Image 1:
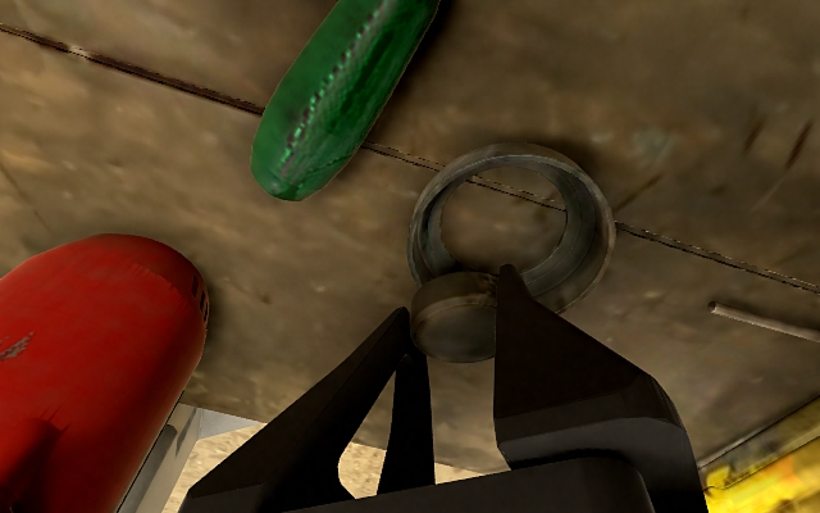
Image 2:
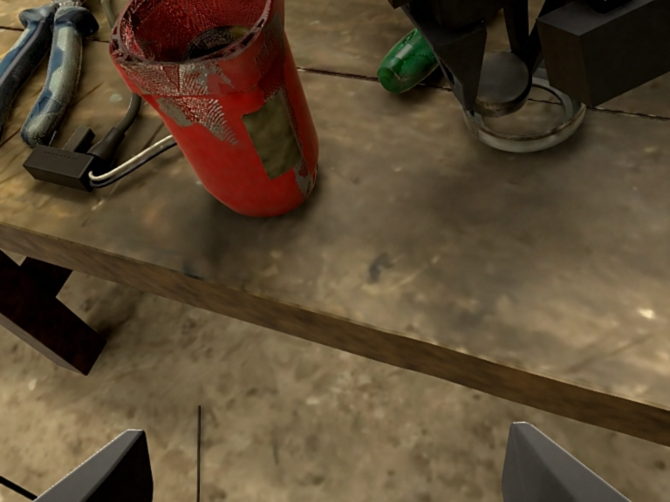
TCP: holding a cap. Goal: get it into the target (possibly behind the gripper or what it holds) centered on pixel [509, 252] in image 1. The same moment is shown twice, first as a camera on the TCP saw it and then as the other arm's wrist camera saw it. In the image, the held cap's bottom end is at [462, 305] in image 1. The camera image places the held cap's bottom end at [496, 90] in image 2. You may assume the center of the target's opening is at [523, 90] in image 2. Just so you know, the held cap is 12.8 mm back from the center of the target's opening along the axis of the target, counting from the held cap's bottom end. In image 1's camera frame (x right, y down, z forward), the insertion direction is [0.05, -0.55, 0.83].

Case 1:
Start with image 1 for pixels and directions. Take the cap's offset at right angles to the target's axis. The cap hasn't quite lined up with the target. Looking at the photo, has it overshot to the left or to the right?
It has overshot to the left.
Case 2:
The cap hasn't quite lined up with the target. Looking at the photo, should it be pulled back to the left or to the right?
It should be pulled back to the right.
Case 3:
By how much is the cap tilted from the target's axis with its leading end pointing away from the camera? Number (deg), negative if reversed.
-13.2
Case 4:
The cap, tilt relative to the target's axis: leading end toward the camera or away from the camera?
Toward
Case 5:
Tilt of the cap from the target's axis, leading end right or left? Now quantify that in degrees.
Left, 0.7 degrees
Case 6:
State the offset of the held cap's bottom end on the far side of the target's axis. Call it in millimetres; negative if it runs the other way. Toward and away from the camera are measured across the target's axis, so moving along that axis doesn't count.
7.8
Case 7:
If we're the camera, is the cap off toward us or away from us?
away from us
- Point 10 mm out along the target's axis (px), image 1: [513, 271]
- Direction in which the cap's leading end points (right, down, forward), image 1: [-0.02, -0.72, 0.69]
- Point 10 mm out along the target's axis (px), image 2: [524, 75]
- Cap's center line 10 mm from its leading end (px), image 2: [497, 78]
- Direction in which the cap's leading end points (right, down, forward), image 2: [0.15, 0.33, 0.93]
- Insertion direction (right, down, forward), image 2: [0.20, 0.53, 0.83]
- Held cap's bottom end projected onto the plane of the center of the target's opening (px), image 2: [496, 108]
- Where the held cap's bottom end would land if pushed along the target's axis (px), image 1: [460, 280]
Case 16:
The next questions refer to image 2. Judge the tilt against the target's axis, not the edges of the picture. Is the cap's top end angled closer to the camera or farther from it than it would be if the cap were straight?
It's angled closer to the camera.
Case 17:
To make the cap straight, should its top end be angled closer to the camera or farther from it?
It should be angled farther from the camera.
